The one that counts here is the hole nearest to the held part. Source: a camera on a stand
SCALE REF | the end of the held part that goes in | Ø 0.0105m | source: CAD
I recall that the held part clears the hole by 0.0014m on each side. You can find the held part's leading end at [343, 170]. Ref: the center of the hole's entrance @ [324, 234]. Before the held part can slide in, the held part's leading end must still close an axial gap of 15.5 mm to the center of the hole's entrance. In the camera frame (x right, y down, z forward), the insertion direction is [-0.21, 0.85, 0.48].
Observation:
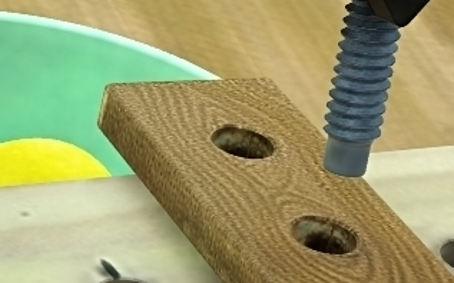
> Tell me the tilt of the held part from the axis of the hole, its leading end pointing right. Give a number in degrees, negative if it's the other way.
4

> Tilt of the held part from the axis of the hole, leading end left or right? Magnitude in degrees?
Right, 4°

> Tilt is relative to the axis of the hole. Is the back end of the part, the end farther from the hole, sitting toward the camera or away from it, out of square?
Away from it

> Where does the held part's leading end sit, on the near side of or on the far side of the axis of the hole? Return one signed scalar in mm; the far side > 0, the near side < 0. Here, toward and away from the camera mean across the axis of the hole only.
-1.7

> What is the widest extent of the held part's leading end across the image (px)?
44 px

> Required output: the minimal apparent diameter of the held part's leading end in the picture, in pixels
13 px

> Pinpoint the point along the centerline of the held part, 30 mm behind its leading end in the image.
[372, 21]

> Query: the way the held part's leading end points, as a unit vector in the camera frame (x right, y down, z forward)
[-0.17, 0.93, 0.33]

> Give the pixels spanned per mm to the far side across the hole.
2.5

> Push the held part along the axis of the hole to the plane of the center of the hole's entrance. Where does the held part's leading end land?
[325, 239]

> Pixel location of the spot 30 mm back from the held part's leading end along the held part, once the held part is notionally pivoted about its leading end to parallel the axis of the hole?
[381, 32]
